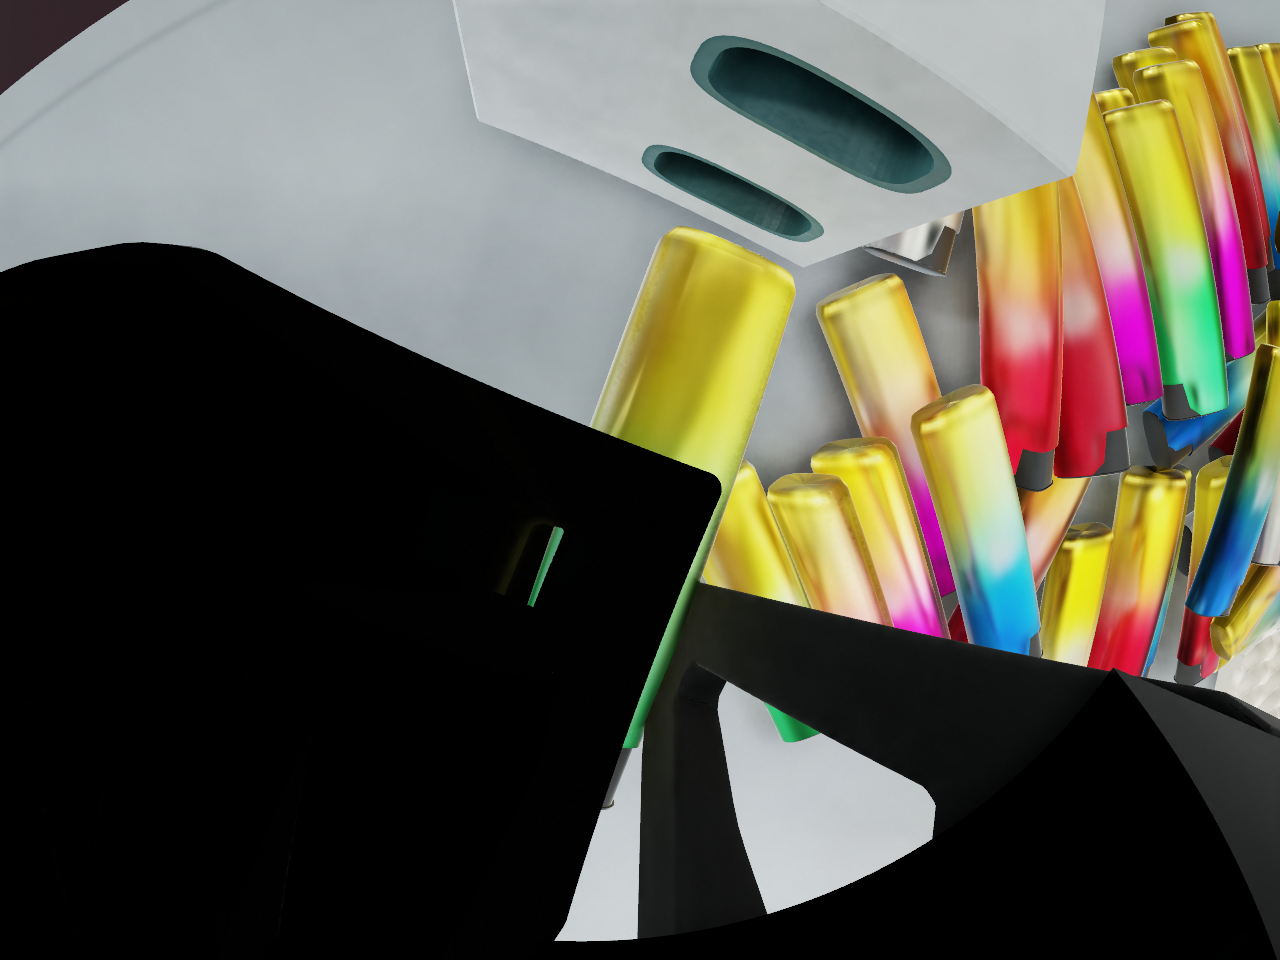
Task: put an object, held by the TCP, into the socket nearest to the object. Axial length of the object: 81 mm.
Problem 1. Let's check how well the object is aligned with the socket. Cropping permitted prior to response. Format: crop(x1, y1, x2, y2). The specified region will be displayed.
crop(460, 50, 930, 520)
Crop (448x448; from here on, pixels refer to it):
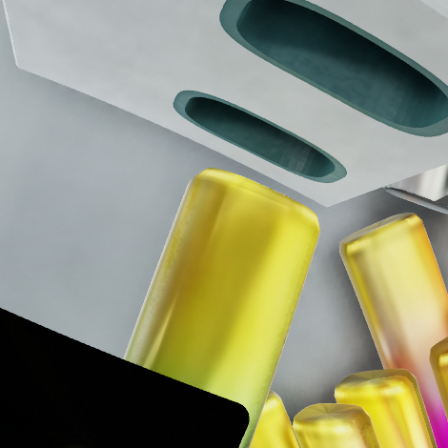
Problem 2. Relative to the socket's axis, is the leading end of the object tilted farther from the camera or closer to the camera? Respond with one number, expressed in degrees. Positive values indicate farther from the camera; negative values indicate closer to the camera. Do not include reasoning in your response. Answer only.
7.2
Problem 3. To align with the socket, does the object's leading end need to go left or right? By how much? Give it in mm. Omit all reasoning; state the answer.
3.3 mm left
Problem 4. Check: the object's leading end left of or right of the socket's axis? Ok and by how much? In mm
3.3 mm right
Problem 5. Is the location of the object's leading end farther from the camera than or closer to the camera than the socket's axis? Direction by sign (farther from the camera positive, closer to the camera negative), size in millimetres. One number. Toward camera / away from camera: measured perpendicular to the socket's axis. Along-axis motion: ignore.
1.4
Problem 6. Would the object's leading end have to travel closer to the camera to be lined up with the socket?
Yes
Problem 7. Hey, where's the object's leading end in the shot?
(259, 194)
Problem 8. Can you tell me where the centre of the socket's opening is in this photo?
(259, 138)
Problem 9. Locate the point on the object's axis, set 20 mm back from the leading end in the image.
(217, 315)
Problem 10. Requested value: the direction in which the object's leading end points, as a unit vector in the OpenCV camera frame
[0.33, -0.94, 0.04]
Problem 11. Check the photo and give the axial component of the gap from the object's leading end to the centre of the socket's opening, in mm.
8.0
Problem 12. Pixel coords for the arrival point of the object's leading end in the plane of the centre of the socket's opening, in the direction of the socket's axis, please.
(278, 149)
